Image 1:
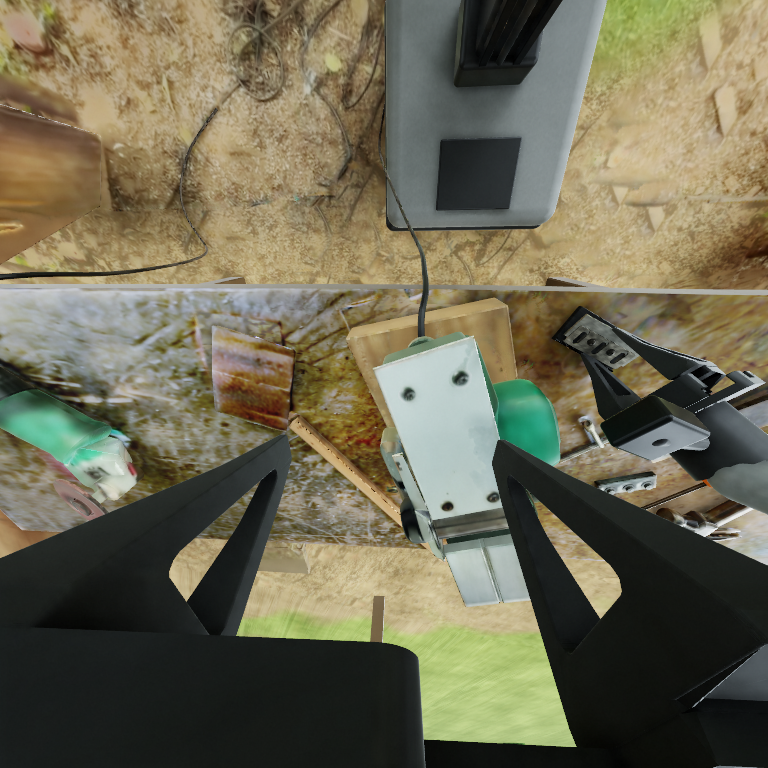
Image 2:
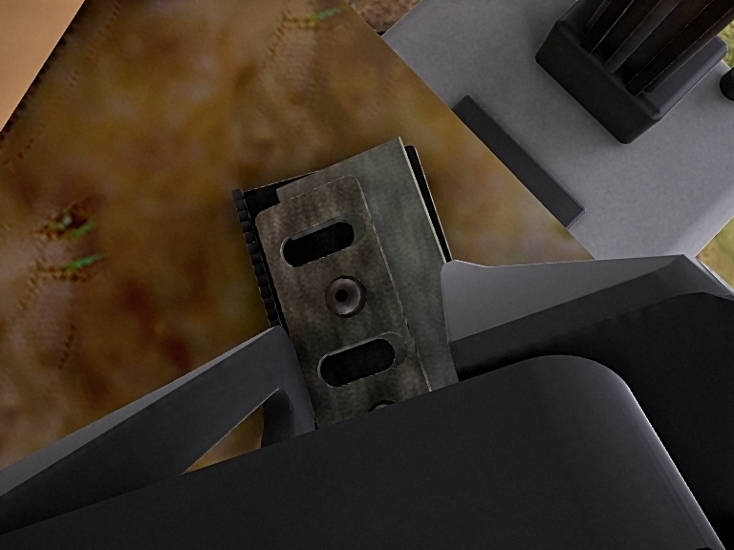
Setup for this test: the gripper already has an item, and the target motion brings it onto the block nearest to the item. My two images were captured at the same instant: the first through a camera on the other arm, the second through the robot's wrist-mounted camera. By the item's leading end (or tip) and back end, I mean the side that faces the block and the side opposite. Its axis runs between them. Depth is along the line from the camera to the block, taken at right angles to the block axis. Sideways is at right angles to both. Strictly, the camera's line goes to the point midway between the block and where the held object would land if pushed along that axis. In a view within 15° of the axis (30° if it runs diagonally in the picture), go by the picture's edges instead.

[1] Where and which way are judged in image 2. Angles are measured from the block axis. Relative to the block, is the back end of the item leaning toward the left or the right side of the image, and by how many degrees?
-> Toward the left side, 17 degrees
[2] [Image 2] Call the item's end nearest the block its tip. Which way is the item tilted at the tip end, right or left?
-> Right
